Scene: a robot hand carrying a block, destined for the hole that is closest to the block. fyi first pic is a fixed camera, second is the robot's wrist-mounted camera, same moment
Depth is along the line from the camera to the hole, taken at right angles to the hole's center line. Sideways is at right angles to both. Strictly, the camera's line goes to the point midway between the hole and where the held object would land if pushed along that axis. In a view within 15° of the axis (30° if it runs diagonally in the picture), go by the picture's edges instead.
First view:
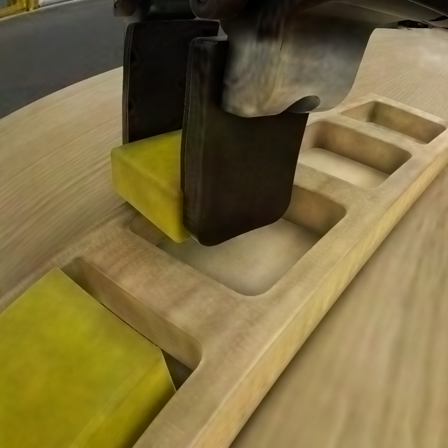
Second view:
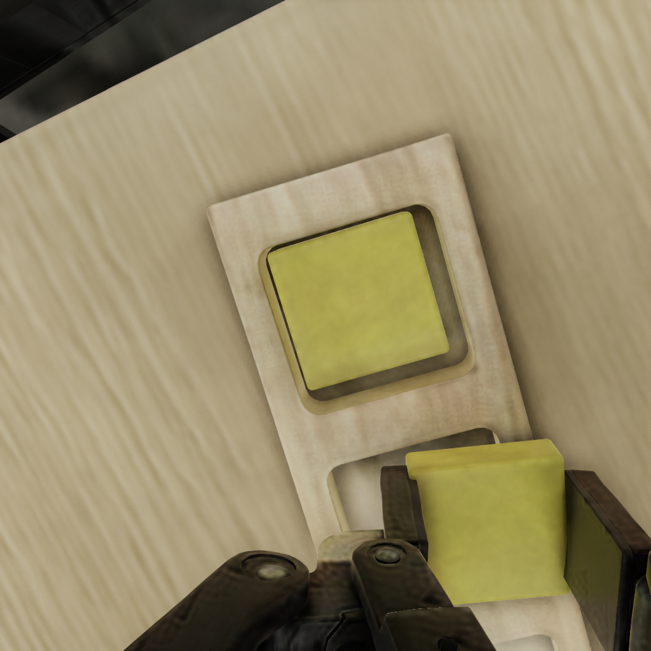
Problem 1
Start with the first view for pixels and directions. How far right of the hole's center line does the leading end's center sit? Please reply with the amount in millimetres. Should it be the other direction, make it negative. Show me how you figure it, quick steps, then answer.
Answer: Leading end at (198, 192), hole at (238, 213)
Gap along the axis ≈ 1.9 mm
Pushed straight in, it lands at (198, 199)
Its miss has a component of 40.3 px left
Scale that way ≈ 4.25 px/mm
Offset = 40.3 / 4.25 = 9.5 mm
Answer: -9.5
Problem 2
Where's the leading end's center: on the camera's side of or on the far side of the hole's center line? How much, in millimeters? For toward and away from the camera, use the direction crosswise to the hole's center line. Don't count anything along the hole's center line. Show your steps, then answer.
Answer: The first view: leading end at (198, 192), hole at (238, 213)
The second view: leading end at (482, 510), hole at (431, 526)
Let g be the gap along the axis, d the offset away from the first view's camera, and s the offset to the right in the first view
s ≈ -9.5 mm
In the first view it looks 5.2 mm out along the axis: 0.83 g + 0.55 d + 0.04 s = 5.2
In the second view it looks 11.6 mm across the axis (right is positive): 0.74 d - 0.67 s = 11.6
Solving: g = 2.0 mm, d = 7.1 mm
Answer: Far side, 7.1 mm
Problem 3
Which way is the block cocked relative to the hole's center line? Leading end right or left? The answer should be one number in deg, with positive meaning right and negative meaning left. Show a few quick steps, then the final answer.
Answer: Leading end at (198, 192)
10 mm back along its center line: (199, 151)
If it were straight, that would be at (197, 153)
The difference has a component of 1.8 px right
At about 4.43 px/mm, that's 1.8 / 4.43 = 0.4 mm
Its tail end leans asin(0.4 / 10) = 2° that way, so its leading end points left
Answer: -2
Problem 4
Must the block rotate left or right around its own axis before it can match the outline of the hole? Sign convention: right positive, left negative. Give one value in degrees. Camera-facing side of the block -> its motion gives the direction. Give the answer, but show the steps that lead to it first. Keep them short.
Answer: Across its leading end, its midline runs from (139, 215) to (248, 175)
Matched to the hole, that would run from (146, 219) to (240, 171)
So it's rolled about 10° left
Answer: 10
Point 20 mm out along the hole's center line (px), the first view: (243, 129)
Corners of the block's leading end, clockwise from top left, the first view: (112, 190), (213, 156), (290, 197), (177, 246)
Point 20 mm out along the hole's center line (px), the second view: (439, 568)
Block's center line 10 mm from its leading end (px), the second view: (491, 532)
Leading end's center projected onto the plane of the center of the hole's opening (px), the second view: (481, 507)
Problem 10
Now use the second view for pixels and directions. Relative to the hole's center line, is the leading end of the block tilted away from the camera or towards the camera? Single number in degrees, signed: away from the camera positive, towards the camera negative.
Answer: -4
